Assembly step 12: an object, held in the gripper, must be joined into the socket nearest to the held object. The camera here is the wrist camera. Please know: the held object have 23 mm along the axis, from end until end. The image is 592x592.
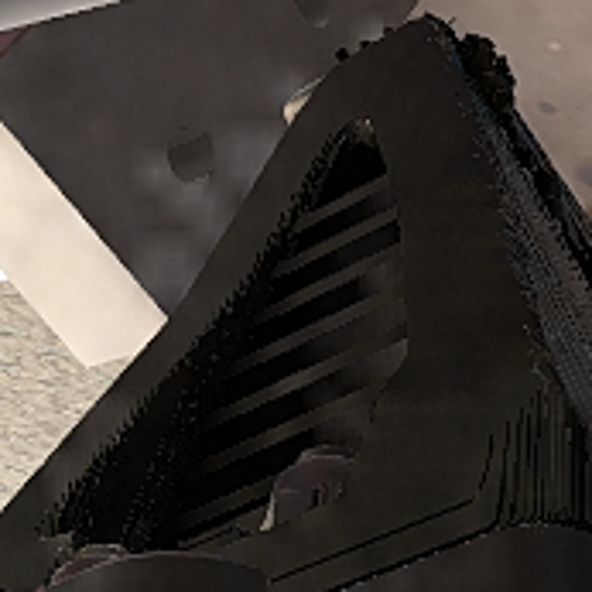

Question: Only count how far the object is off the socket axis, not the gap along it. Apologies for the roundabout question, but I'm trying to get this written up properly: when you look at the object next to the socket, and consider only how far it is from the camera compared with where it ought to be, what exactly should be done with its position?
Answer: Move it farther from the camera
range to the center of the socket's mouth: 20.0 cm
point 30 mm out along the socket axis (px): x=366, y=84
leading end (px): x=295, y=112
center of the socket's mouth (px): x=192, y=154
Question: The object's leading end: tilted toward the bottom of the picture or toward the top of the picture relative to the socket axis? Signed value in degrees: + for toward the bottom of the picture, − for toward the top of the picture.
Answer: 0
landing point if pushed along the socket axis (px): x=180, y=158
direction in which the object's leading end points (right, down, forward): [-0.73, 0.32, 0.60]
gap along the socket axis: 20 mm
